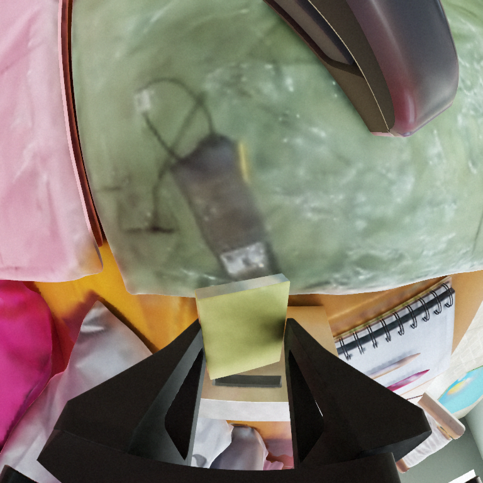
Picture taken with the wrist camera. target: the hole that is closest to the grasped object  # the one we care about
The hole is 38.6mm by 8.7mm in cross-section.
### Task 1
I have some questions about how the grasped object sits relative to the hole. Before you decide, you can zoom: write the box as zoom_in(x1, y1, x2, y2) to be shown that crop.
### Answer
zoom_in(150, 250, 300, 400)
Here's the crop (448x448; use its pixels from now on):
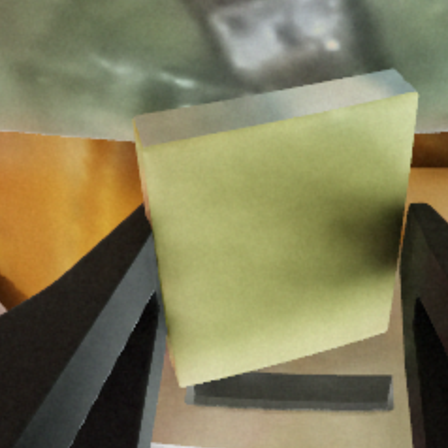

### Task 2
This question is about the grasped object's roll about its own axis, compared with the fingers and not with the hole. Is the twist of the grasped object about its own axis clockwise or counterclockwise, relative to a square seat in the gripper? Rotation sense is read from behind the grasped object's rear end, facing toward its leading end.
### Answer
counterclockwise

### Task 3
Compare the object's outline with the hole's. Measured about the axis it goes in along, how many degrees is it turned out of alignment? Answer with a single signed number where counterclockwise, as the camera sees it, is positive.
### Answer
+23 degrees

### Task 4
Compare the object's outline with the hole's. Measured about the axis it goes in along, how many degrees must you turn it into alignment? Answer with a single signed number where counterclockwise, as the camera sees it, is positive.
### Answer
-23 degrees

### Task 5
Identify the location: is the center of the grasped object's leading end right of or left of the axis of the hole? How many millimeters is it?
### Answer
left, 1.6 mm

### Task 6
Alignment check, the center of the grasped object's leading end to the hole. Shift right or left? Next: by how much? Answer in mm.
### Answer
right, 1.6 mm

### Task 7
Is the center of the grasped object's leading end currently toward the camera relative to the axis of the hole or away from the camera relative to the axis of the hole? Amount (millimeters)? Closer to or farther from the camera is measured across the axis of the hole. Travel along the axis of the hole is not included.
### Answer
toward, 0.8 mm

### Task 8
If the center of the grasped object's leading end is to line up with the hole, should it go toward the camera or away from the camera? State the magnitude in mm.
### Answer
away, 0.8 mm

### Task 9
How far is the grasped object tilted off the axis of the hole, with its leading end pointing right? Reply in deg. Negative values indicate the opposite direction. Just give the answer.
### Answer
0

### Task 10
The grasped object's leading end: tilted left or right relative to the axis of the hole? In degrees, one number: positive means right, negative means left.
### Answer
0
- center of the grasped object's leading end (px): (280, 347)
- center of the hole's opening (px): (289, 392)
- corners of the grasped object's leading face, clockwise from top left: (169, 356), (370, 304), (388, 333), (179, 390)
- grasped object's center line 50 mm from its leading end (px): (281, 110)
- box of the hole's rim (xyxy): [183, 368, 394, 412]
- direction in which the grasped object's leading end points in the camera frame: [0.00, 0.92, 0.40]
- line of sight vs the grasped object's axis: 38°

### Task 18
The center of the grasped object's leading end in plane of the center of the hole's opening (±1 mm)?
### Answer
no
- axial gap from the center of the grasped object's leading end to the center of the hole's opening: 15.7 mm
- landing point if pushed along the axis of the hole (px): (280, 395)
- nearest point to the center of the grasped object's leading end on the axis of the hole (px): (290, 344)
